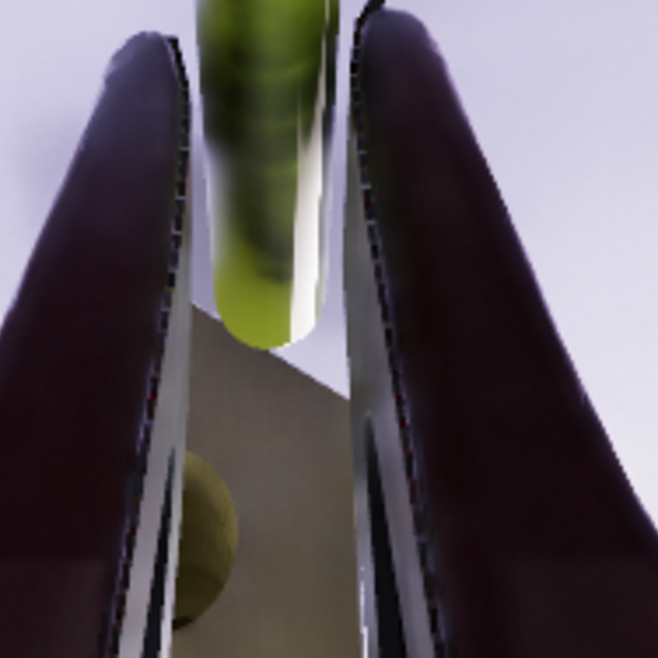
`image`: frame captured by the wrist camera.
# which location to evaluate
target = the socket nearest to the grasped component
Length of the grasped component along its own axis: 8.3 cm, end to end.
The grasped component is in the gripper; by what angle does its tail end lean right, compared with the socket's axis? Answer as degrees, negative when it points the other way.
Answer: 0
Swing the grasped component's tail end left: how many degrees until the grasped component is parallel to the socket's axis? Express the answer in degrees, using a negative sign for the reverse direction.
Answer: 0
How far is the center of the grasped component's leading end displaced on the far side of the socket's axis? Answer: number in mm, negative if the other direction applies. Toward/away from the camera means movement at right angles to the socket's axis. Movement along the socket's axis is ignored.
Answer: 7
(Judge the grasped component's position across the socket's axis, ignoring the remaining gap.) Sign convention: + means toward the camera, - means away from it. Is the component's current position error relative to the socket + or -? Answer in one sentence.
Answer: The error is -.
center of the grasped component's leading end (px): (270, 291)
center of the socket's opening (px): (156, 538)
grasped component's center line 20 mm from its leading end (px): (268, 141)
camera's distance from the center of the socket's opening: 14.5 cm
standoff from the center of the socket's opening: 19 mm
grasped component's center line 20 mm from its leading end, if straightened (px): (266, 141)
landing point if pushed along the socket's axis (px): (273, 409)
